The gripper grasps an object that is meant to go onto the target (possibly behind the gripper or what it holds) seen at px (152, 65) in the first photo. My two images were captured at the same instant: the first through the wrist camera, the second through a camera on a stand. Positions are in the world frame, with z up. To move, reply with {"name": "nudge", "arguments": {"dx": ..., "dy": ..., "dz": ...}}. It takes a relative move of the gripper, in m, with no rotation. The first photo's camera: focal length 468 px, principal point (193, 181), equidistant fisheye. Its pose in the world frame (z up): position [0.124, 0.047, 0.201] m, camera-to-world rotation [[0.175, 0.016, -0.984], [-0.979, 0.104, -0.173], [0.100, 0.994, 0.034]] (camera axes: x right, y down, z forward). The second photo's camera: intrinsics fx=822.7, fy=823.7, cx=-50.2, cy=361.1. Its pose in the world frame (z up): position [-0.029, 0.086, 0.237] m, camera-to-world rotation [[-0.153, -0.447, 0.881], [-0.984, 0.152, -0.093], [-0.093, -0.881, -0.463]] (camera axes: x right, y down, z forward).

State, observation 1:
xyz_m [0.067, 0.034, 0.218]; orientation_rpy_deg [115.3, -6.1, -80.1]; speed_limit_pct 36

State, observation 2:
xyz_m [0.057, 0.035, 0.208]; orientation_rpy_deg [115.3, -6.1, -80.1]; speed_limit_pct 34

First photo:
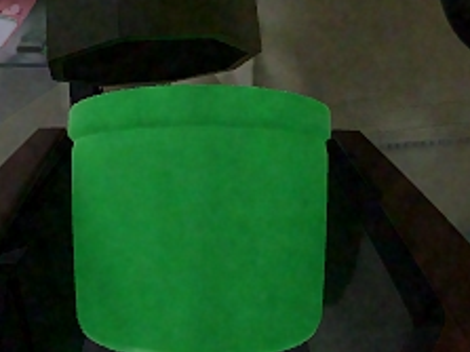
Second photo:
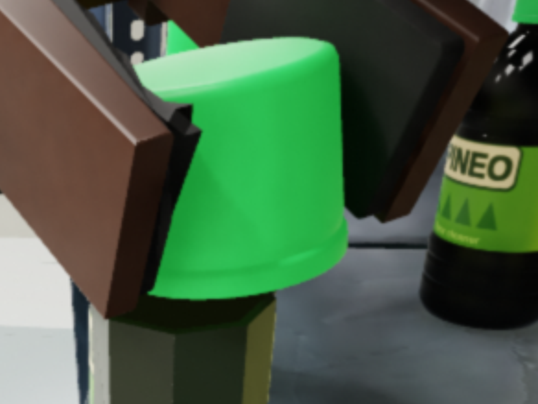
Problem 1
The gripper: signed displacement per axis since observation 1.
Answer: [-0.010, 0.001, -0.010]
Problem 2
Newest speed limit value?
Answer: 34%
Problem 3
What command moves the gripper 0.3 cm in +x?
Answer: {"name": "nudge", "arguments": {"dx": 0.003, "dy": 0.000, "dz": 0.000}}
